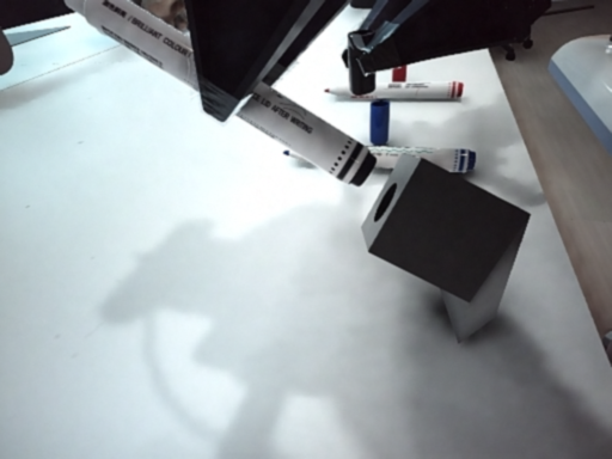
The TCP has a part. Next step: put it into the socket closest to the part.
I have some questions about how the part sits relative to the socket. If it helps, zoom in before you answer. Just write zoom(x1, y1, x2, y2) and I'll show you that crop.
zoom(190, 10, 470, 290)
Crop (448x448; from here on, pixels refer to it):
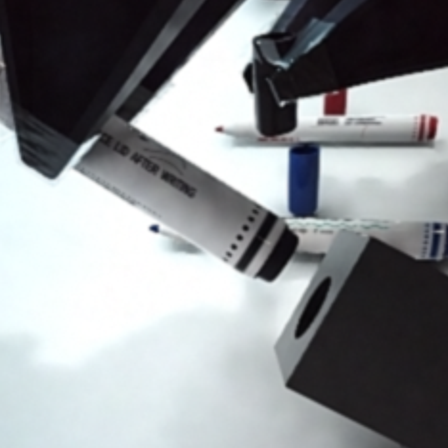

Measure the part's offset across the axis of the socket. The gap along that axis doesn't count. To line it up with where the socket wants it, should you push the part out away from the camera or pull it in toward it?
Push out

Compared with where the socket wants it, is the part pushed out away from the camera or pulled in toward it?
Pulled in

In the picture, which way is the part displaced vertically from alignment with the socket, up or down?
Up

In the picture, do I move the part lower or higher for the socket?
Move it lower in the picture.

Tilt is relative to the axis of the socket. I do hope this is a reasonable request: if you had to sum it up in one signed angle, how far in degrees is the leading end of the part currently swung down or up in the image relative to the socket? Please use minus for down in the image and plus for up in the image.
-5°

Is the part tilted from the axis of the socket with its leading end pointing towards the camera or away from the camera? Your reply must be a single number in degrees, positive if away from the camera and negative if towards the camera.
-1

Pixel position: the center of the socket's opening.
[312, 307]

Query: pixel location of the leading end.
[285, 261]

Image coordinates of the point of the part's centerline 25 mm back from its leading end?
[192, 203]

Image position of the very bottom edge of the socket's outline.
[295, 338]

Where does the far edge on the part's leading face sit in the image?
[282, 260]

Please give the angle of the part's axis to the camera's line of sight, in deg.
84

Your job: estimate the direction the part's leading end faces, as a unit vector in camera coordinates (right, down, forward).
[0.85, 0.52, 0.05]

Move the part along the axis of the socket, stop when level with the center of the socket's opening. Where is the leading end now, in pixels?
[331, 284]

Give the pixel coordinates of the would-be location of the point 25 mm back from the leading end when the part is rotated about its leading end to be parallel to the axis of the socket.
[187, 211]
